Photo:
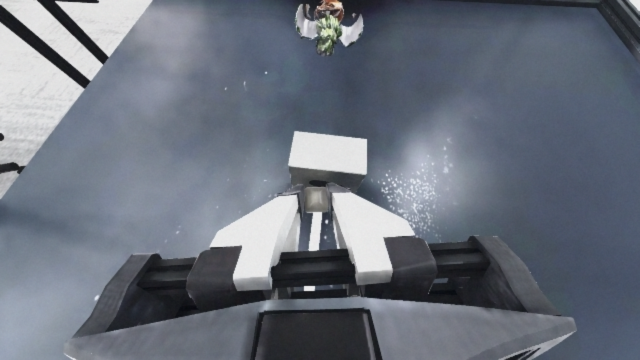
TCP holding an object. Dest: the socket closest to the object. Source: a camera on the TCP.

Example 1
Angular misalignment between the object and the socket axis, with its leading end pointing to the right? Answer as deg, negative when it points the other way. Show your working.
Leading end at (315, 187)
10 mm back along its center line: (316, 200)
If it were straight, that would be at (314, 200)
The difference has a component of 2.0 px to the right
At about 1.32 px/mm, that's 2.0 / 1.32 = 1.5 mm
Its back end leans asin(1.5 / 10) = 9° that way, so its leading end points to the left
Answer: -9
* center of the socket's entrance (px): (320, 183)
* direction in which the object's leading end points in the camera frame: [-0.05, -0.91, 0.40]
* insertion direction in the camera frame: [0.10, -0.90, 0.41]
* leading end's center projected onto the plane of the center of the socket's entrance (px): (316, 183)
